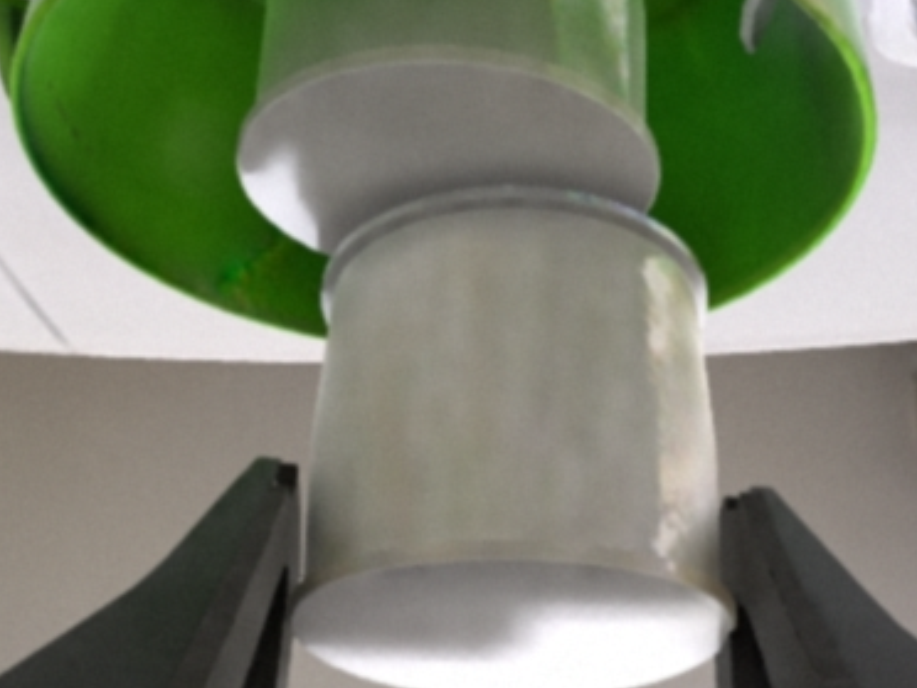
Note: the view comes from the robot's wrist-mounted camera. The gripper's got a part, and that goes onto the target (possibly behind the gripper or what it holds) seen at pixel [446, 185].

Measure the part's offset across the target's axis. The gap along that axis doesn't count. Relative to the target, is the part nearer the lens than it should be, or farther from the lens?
Farther
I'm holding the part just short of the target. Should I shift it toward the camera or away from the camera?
I should shift it toward the camera.
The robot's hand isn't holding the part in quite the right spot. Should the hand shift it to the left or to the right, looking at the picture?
It should shift it to the left.
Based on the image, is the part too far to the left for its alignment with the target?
No
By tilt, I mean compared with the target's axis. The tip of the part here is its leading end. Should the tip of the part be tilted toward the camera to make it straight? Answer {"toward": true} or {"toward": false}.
{"toward": true}
